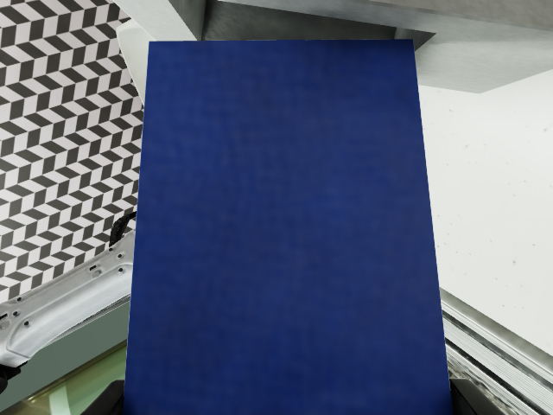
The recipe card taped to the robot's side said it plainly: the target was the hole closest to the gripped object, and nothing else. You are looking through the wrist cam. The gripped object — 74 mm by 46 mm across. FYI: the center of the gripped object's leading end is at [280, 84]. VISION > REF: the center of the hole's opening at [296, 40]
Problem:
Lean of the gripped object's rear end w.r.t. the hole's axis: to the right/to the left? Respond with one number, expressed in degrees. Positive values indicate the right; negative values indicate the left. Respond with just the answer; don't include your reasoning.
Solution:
+9
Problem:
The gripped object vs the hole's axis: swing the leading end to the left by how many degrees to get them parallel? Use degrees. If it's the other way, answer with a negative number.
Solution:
-9
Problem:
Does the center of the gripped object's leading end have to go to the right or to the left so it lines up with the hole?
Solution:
Right
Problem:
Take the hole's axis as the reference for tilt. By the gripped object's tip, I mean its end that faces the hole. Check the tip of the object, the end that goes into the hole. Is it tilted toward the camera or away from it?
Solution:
Away from it
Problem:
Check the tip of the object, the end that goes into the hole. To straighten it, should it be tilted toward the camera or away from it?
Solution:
Toward the camera
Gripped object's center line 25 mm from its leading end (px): [281, 153]
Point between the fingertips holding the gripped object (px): [288, 395]
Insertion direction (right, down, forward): [0.15, -0.98, -0.13]
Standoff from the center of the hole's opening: 14.8 mm
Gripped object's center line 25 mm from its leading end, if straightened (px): [269, 157]
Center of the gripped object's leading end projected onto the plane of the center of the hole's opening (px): [286, 38]
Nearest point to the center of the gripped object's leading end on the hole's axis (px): [289, 85]
